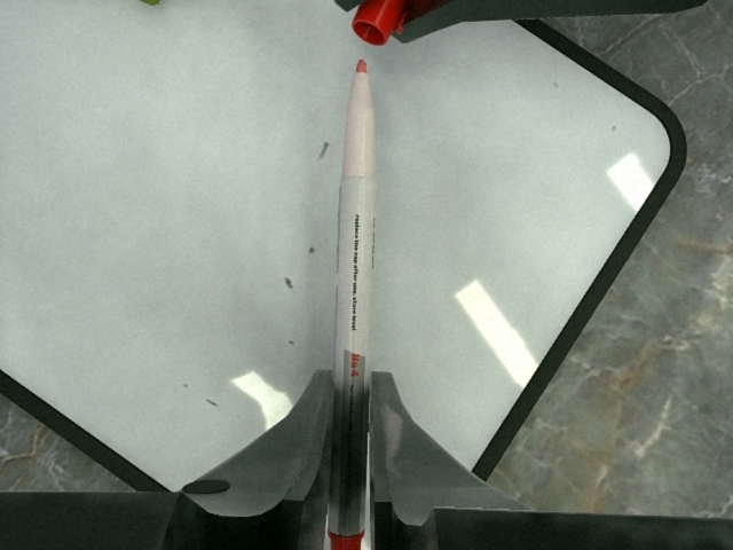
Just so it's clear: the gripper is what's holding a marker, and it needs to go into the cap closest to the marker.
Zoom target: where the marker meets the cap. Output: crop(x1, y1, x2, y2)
crop(260, 0, 430, 170)
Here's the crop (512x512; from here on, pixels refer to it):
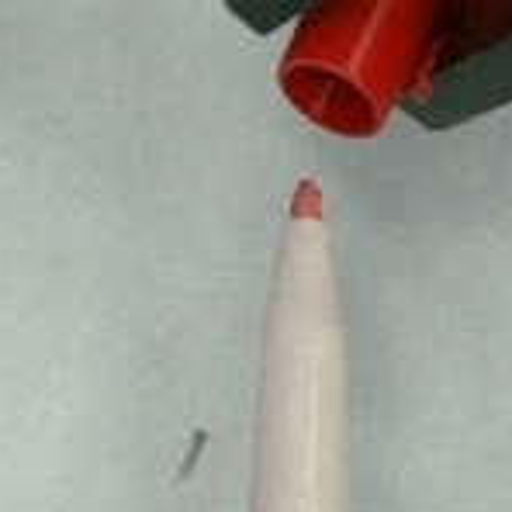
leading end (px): (307, 180)
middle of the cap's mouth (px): (330, 100)
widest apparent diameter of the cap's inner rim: 103 px
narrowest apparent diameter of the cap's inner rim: 51 px
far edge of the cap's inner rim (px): (319, 123)
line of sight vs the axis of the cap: 62 deg
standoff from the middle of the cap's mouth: 5.6 mm
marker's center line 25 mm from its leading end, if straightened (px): (192, 428)
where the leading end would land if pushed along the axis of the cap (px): (333, 126)
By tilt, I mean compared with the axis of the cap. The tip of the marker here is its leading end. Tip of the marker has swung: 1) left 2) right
1
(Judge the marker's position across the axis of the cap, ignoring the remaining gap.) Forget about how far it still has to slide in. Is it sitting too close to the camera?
No
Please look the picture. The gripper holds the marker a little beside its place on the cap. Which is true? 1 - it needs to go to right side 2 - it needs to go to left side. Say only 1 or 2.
2
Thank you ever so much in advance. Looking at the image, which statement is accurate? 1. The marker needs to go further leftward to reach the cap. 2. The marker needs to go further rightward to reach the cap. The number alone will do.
1
